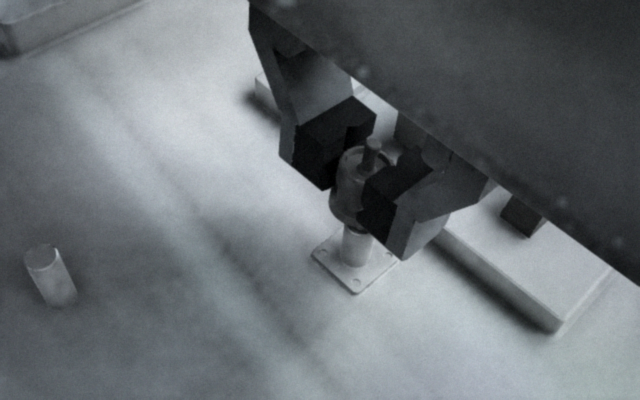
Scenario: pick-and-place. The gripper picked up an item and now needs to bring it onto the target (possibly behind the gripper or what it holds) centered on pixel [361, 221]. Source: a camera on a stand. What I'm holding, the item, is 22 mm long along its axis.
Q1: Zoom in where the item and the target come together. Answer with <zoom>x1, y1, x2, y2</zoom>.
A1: <zoom>300, 120, 450, 270</zoom>
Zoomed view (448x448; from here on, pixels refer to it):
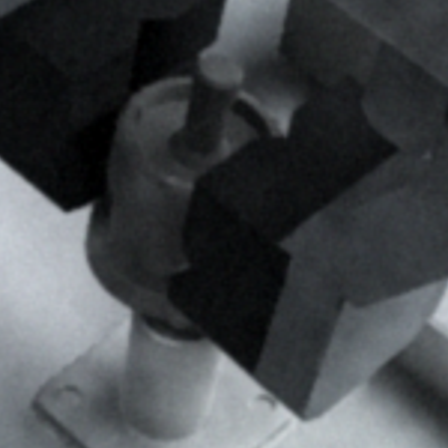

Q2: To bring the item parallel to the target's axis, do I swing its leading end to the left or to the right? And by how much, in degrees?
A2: Right, 4°

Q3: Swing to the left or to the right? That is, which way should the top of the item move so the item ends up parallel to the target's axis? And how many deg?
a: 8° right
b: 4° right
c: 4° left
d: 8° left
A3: c

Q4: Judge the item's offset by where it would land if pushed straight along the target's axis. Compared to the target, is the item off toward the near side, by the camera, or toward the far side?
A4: Toward the far side, 3.7 mm.

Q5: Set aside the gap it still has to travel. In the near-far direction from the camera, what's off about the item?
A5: It's too far from the camera.

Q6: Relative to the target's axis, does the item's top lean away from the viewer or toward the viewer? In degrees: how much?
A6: Away, 4°

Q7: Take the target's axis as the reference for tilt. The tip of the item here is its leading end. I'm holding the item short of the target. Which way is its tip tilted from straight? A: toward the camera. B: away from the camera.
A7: A

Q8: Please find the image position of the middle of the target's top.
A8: (183, 304)

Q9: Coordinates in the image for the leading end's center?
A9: (170, 256)

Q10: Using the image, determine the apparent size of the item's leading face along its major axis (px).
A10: 175 px

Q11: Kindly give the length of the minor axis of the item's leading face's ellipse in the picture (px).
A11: 129 px

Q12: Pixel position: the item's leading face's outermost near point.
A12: (158, 322)

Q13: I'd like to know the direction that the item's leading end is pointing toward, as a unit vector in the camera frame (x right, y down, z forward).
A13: [-0.13, 0.65, 0.75]

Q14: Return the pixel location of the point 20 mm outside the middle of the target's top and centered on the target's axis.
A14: (210, 150)

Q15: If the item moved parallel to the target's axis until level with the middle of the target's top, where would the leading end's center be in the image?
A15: (168, 265)

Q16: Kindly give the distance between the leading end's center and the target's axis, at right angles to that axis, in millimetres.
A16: 4.1 mm
